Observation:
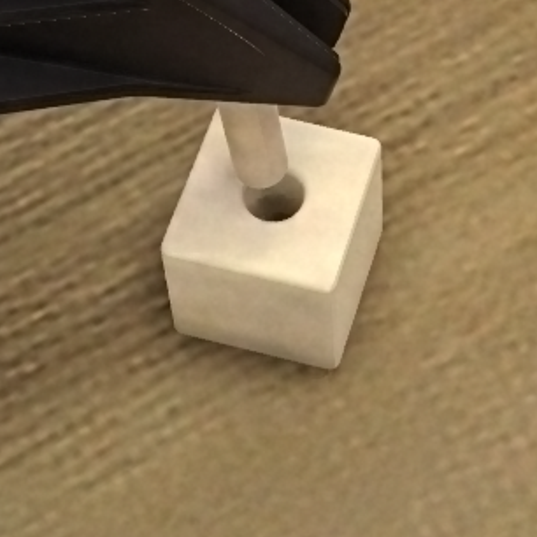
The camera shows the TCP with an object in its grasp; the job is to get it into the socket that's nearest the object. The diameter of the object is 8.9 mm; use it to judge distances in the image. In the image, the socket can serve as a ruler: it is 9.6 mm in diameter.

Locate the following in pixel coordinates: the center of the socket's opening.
(273, 193)

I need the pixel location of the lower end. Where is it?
(261, 165)

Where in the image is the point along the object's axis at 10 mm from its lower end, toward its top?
(254, 135)

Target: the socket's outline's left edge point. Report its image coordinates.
(241, 195)

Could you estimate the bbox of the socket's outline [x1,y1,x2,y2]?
[242, 166, 305, 219]

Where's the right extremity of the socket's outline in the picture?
(305, 190)

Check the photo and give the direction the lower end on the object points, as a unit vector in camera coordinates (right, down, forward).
[0.07, 0.42, 0.91]

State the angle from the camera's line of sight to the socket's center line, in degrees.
32

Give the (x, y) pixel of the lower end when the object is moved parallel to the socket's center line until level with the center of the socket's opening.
(262, 173)

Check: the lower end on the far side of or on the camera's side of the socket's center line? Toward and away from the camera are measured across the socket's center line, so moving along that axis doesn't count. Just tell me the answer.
far side

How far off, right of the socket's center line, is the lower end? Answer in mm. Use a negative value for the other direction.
-1.6

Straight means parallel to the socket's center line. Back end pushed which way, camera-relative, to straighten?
Away from the camera.

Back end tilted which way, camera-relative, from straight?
Toward the camera.
